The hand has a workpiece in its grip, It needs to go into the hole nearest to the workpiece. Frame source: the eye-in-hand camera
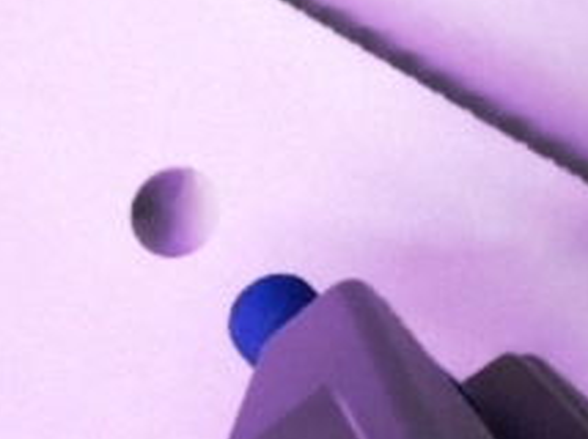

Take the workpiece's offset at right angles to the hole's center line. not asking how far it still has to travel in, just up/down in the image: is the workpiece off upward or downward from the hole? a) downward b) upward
a
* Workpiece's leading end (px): (272, 317)
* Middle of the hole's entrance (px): (177, 212)
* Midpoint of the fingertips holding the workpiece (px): (398, 344)
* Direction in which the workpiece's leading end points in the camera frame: [-0.34, -0.17, 0.93]
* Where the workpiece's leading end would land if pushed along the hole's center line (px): (187, 228)
